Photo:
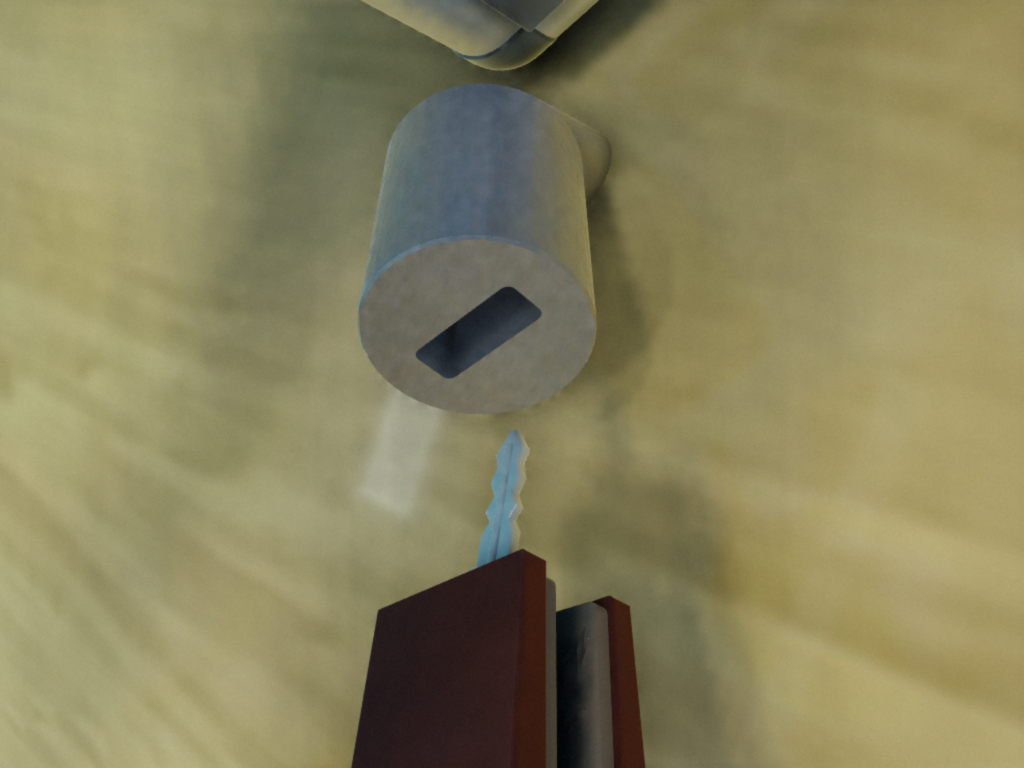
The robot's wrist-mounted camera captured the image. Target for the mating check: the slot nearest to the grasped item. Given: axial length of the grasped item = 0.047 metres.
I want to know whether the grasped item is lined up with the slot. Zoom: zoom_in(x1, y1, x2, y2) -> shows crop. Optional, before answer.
zoom_in(290, 140, 720, 570)
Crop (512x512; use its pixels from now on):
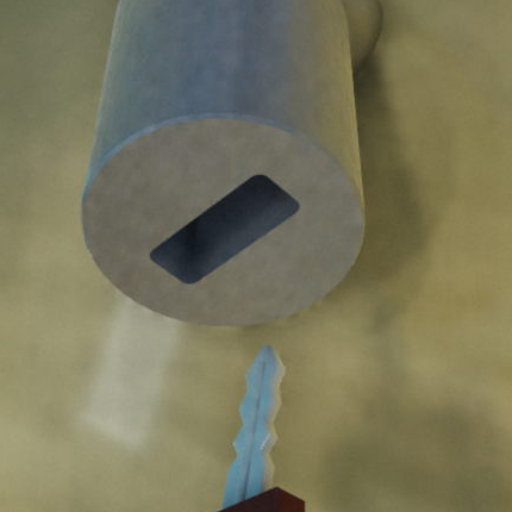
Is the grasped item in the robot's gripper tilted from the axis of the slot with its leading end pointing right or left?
Right
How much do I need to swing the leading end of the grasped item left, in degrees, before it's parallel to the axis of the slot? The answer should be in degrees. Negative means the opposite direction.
7
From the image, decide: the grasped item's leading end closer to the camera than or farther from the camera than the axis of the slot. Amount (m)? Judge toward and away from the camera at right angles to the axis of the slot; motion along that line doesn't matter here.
0.0088 m farther
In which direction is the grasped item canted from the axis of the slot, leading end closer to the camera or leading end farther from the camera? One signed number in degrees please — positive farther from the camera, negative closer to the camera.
-13
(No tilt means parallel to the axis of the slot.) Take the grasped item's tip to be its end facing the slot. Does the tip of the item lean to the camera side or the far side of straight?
It leans to the camera side, by 13°.
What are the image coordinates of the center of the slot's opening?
[223, 231]
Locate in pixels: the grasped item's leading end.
[269, 347]
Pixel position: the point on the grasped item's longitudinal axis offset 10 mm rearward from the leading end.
[256, 432]
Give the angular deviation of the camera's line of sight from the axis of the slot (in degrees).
43
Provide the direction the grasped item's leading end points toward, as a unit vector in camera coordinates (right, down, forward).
[0.13, -0.85, 0.52]
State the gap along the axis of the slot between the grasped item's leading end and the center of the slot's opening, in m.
0.0087
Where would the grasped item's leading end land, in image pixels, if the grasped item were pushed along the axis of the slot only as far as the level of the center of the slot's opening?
[269, 290]
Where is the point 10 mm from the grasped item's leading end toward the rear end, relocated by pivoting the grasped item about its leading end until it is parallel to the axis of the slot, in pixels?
[269, 421]
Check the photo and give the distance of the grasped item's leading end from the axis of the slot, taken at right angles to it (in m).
0.0103
